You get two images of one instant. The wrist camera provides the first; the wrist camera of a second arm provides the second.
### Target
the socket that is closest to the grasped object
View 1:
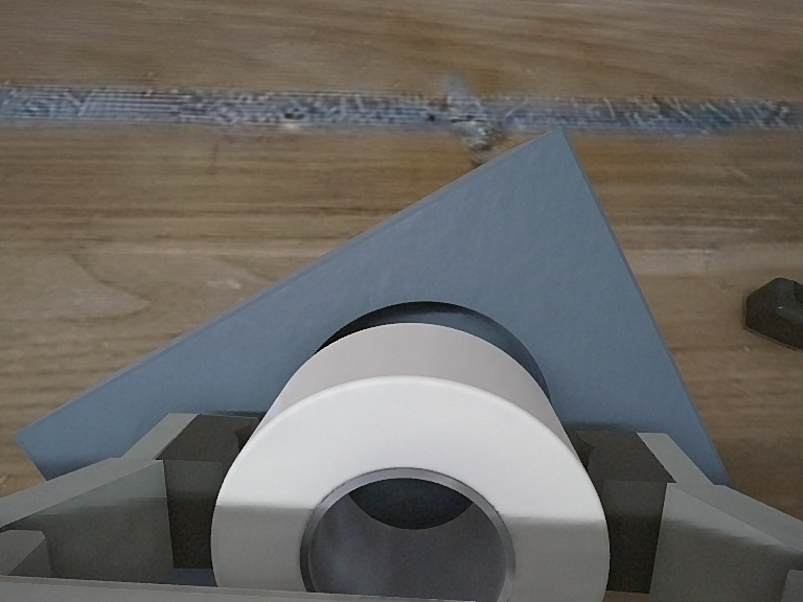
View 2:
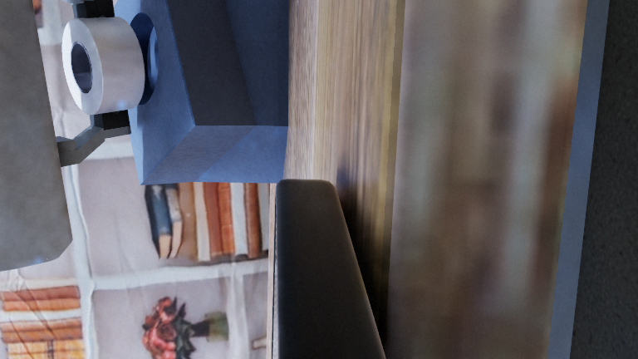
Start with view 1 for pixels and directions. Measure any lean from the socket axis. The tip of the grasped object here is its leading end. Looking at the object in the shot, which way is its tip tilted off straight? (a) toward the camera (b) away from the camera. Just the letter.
a
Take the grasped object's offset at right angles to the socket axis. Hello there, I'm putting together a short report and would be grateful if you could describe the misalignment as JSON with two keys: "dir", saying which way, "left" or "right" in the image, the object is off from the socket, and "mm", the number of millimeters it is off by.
{"dir": "left", "mm": 3}
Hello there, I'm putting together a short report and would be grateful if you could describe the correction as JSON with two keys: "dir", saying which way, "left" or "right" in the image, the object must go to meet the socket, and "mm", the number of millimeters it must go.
{"dir": "right", "mm": 3}
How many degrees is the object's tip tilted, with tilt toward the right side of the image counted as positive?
10°
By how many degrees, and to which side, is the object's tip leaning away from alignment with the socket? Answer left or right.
10 degrees, right
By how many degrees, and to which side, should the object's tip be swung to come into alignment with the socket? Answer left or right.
10 degrees, left
